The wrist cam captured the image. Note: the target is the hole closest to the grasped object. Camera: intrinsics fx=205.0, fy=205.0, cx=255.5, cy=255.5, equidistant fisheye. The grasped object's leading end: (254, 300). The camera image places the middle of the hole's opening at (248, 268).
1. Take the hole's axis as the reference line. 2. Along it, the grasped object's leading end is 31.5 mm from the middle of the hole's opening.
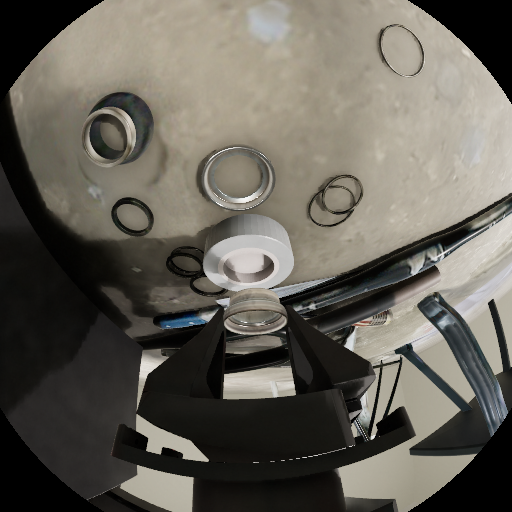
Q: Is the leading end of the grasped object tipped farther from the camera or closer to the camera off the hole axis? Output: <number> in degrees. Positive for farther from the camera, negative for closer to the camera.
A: 1
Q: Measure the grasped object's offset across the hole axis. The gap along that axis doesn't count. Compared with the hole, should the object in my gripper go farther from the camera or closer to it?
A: It should go farther from the camera.
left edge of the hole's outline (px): (223, 270)
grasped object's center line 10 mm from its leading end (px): (255, 313)
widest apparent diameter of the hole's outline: 52 px
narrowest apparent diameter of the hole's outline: 31 px
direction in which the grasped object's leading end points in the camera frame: [-0.05, -0.75, 0.66]
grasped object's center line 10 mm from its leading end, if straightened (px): (255, 313)
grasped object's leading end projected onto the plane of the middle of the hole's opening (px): (251, 264)
